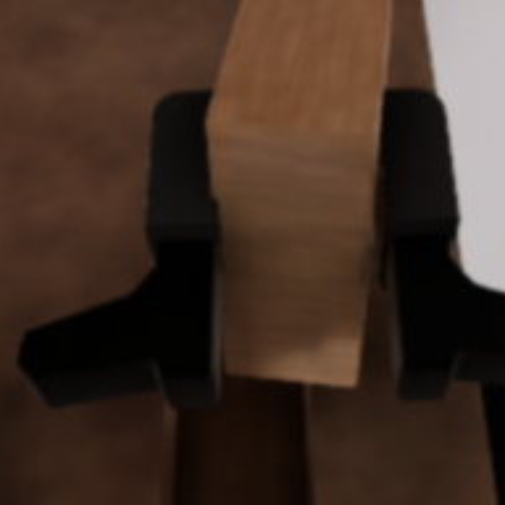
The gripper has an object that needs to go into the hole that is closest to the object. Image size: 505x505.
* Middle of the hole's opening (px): [237, 401]
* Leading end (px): [305, 290]
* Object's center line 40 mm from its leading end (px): [308, 68]
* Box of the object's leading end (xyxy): [224, 204, 375, 391]
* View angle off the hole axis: 21°
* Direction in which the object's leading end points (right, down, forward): [-0.02, 0.75, 0.66]
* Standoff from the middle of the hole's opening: 9.4 mm
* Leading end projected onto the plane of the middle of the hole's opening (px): [303, 319]

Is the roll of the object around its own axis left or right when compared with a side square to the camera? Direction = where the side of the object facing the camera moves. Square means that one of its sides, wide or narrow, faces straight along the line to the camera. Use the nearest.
Left

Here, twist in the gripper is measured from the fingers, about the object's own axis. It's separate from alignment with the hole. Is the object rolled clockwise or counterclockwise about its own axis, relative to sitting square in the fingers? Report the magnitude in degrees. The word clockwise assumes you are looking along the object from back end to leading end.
Clockwise, 9°

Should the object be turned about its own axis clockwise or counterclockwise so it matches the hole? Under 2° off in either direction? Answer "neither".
Counterclockwise

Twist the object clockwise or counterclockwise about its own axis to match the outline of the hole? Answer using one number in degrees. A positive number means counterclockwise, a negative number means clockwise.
10

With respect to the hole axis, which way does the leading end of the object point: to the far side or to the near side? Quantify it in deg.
Near side, 11°

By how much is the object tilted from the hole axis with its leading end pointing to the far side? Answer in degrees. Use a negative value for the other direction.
-11

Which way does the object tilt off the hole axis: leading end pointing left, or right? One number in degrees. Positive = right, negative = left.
1

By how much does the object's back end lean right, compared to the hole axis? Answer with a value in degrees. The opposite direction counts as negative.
-1

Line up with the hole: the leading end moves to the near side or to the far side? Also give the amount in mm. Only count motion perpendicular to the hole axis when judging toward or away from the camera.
Near side, 12.0 mm
